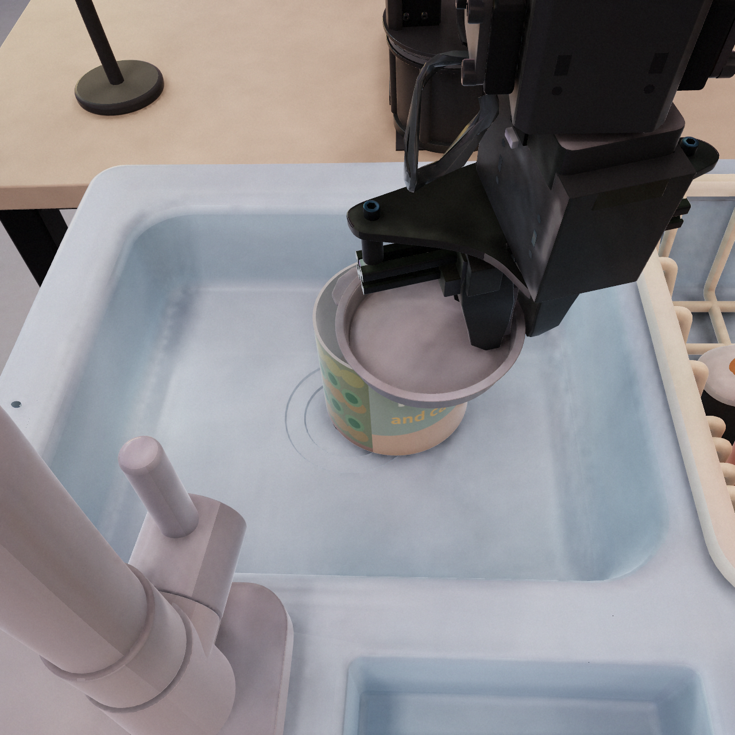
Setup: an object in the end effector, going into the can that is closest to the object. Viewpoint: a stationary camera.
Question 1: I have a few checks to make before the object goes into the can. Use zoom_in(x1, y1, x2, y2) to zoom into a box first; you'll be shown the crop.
zoom_in(260, 180, 640, 560)
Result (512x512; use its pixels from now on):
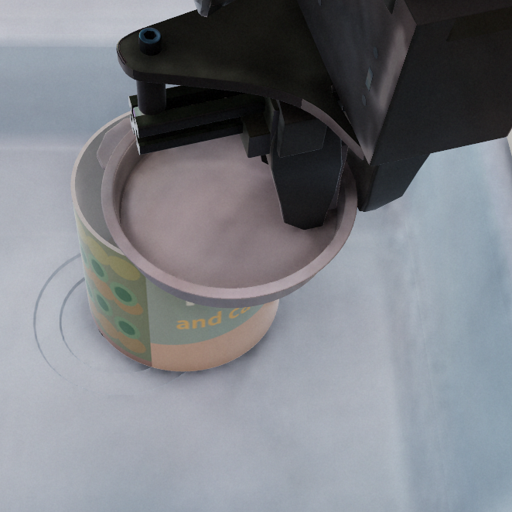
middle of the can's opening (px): (181, 177)
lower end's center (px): (227, 213)
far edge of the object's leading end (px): (226, 128)
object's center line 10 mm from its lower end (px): (228, 190)
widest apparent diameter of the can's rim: 214 px
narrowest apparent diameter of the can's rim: 160 px
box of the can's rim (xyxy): [74, 103, 288, 263]
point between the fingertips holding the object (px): (332, 177)
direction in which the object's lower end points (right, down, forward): [0.04, 0.55, 0.83]
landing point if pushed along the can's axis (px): (226, 221)
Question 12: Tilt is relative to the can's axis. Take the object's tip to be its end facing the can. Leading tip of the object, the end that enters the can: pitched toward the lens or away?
Away
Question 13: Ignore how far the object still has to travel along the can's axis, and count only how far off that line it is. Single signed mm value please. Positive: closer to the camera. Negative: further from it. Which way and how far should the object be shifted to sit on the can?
-15.9
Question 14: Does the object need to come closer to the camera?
No.
